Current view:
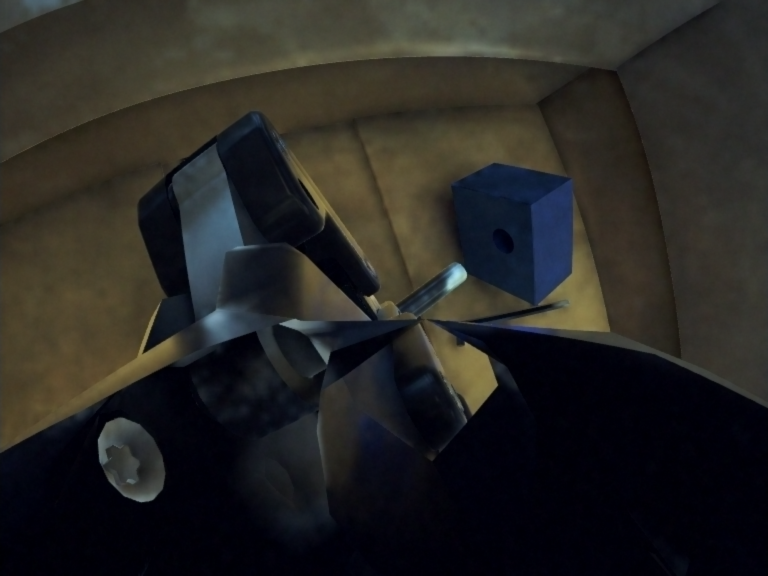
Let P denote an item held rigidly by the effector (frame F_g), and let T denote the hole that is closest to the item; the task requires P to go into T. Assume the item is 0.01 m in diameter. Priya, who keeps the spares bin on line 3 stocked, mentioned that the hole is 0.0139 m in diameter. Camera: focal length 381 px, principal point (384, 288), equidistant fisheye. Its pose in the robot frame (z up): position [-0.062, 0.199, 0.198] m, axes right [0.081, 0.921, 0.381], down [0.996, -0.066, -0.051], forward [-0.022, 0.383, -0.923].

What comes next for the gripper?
Swing the item's rear end 3° up in the image and 4° away from the camera, pivoting on its leading end. Shift the item 2.0 mm towards the camera. Then slide it straight in.
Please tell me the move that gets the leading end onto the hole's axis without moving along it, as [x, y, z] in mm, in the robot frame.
[-0.5, -0.2, 1.9]
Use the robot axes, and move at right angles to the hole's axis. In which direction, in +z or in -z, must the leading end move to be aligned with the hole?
+z
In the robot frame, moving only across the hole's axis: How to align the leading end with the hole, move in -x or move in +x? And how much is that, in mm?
-x, 0.5 mm
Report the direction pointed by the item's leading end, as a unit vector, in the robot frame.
[-0.46, 0.88, -0.07]
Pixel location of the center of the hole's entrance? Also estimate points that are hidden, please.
(503, 241)
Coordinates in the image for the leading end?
(459, 271)
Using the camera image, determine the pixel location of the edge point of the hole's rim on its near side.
(510, 236)
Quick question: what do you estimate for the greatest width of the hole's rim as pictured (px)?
28 px
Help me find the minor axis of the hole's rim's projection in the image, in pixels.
17 px
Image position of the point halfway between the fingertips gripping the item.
(380, 332)
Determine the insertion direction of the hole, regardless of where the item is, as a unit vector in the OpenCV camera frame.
[0.79, -0.49, 0.35]
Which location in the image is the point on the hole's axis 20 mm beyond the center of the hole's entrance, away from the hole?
(476, 259)
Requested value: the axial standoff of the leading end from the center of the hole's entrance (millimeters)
30.5 mm
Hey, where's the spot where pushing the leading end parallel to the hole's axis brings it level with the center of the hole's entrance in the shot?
(501, 242)
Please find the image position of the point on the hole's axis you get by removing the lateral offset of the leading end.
(460, 269)
